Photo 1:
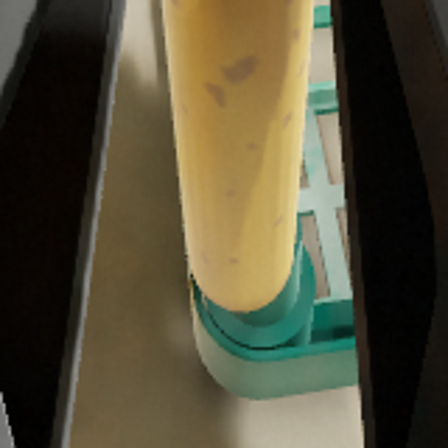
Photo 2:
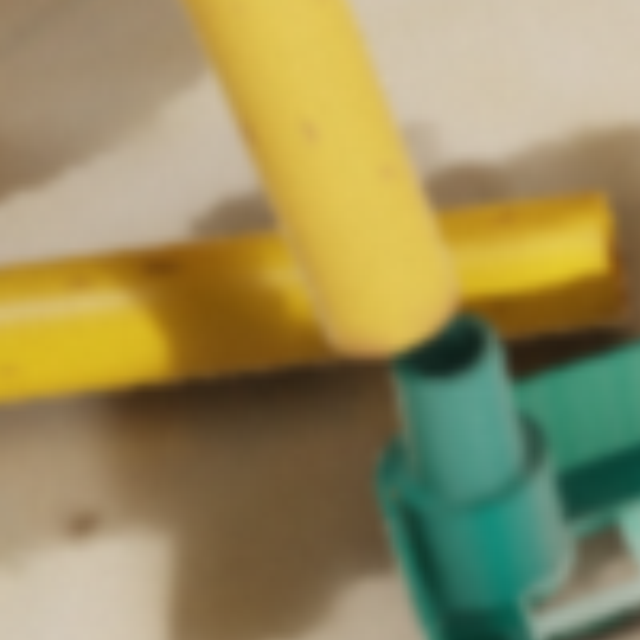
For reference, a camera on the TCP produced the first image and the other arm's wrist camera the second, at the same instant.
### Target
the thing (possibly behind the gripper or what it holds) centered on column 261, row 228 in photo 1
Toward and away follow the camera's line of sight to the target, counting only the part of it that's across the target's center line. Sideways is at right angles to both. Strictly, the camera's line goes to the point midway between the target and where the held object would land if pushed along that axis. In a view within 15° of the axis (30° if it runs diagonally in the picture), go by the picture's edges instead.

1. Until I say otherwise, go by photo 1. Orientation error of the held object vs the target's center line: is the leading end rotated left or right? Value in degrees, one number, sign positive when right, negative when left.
+1
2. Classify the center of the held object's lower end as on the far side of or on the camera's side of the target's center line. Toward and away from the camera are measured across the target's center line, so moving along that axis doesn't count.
camera's side
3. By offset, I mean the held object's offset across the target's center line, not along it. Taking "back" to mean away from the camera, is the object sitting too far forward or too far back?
too far forward
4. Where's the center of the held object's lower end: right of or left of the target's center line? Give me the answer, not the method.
left
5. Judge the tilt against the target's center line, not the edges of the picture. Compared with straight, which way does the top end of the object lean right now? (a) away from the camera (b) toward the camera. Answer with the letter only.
b
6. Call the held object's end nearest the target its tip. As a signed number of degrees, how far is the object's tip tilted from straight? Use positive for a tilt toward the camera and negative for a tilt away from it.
-7°
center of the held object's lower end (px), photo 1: [240, 248]
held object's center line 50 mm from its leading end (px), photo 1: [239, 144]
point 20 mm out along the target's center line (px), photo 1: [264, 177]
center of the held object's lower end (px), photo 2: [393, 308]
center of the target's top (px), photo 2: [444, 349]
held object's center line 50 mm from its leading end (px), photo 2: [281, 35]
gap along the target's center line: 5.9 mm
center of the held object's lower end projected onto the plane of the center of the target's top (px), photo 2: [400, 339]
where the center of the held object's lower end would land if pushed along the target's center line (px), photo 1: [240, 262]
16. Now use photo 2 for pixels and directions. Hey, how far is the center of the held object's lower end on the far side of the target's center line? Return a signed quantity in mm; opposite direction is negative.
+4.6
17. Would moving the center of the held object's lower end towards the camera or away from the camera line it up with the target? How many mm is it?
towards, 4.6 mm
